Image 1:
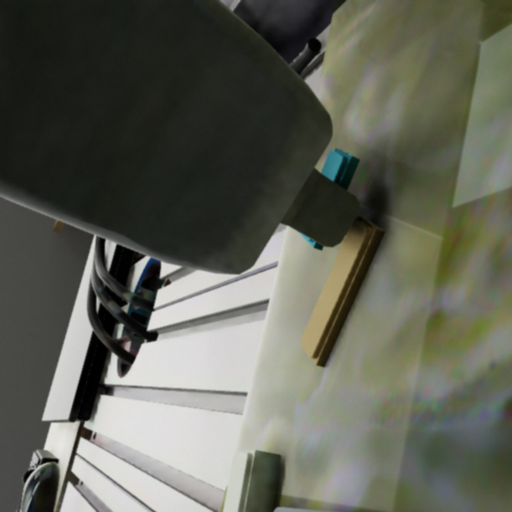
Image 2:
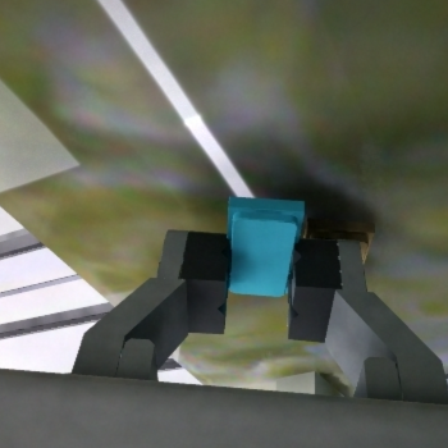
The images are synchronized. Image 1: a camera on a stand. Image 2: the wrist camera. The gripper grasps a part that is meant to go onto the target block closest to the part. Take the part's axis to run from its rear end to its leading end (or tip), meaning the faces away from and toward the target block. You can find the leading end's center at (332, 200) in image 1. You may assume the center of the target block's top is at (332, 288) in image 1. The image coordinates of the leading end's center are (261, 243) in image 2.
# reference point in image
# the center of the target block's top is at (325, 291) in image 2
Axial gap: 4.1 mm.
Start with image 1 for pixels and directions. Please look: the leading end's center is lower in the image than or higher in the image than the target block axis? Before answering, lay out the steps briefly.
Leading end at (332, 200), target block at (332, 288)
Gap along the axis ≈ 4.1 mm
Pushed straight on, it lands at (343, 204)
Its miss has a component of 82.5 px toward the top of the picture
Scale that way ≈ 3.06 px/mm
Offset = 82.5 / 3.06 = 27.0 mm
So: Higher
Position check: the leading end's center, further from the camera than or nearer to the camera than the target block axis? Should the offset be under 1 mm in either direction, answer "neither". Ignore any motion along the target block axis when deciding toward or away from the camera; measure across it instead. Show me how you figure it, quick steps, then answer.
Image 1: leading end at (332, 200), target block at (332, 288)
Image 2: leading end at (261, 243), target block at (325, 291)
Let g be the gap along the axis, d the offset away from image 1's camera, and s the offset downward in image 1
s ≈ -26.9 mm
In image 1 it looks 9.0 mm out along the axis: 0.91 g + 0.42 d + 0.03 s = 9.0
In image 2 it looks -14.3 mm across the axis (right is positive): -1.0 d = -14.3
Solving: g = 4.2 mm, d = 14.3 mm
So: Further
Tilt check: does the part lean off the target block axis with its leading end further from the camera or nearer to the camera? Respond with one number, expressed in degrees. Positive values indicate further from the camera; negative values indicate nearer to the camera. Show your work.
Leading end at (332, 200)
10 mm back along its center line: (306, 190)
If it were straight, that would be at (306, 189)
The difference has a component of 0.1 px nearer to the camera
At about 1.06 px/mm, that's 0.1 / 1.06 = 0.1 mm
Its rear end leans asin(0.1 / 10) = 1° that way, so its leading end points further from the camera
So: 1
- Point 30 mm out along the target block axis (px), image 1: (245, 259)
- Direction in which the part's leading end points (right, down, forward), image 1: [0.85, 0.25, 0.47]
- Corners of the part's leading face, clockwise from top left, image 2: (229, 195), (304, 200), (288, 282), (226, 278)
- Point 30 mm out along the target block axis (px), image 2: (327, 399)
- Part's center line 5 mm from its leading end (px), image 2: (260, 260)
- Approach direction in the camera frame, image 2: [0.12, -0.79, 0.60]
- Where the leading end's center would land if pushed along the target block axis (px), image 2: (262, 229)
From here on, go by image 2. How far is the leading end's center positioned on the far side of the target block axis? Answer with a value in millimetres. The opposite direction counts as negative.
-26.1
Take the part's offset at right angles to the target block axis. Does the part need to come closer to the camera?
No.
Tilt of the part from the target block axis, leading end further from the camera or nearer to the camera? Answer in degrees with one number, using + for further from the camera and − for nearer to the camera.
-1
